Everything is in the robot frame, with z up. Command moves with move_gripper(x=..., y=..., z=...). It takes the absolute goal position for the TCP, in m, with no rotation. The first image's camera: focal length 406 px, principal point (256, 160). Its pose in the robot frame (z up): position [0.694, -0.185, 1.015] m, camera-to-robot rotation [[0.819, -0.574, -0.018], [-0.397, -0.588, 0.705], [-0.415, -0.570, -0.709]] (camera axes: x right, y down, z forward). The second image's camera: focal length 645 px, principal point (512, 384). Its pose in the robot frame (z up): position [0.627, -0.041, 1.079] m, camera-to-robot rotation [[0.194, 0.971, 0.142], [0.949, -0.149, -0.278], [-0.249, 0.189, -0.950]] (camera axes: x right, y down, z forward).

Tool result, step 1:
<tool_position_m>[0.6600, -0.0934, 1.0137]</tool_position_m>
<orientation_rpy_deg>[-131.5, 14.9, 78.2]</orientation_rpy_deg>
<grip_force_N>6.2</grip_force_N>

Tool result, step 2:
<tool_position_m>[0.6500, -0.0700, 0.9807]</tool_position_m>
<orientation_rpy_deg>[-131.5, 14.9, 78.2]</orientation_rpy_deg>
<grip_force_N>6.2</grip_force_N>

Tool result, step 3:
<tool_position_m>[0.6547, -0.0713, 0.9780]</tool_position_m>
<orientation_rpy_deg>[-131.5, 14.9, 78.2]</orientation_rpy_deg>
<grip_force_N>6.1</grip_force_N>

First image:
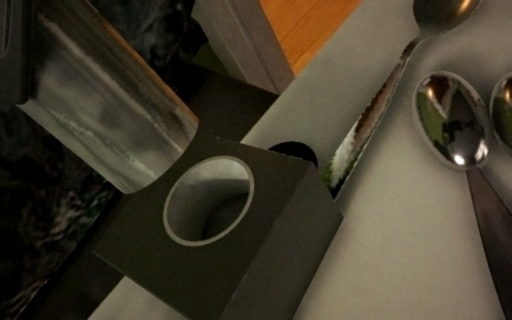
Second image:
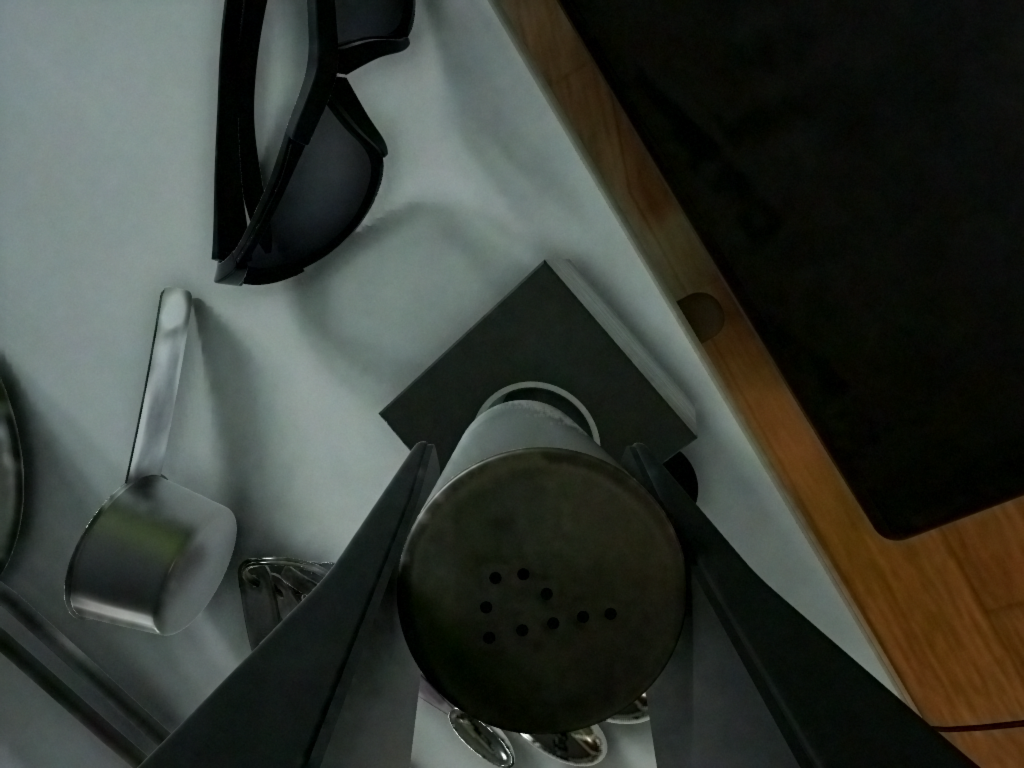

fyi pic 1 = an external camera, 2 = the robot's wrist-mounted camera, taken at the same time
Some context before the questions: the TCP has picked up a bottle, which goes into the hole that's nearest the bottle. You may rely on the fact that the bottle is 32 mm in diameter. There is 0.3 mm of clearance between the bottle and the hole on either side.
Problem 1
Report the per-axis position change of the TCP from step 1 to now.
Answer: [-0.0053, 0.0221, -0.0357]

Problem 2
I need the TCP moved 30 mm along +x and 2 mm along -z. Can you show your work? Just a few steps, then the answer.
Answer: Now at [0.6547, -0.0713, 0.9780]
Move by [0.0300, 0.0000, -0.0020]
x: 0.6547 + 0.0300 = 0.6847
y: -0.0713 + 0.0000 = -0.0713
z: 0.9780 - 0.0020 = 0.9760
So: move_gripper(x=0.6847, y=-0.0713, z=0.9760)

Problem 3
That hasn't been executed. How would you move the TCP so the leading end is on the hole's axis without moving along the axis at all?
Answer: move_gripper(x=0.6562, y=-0.0747, z=0.9780)
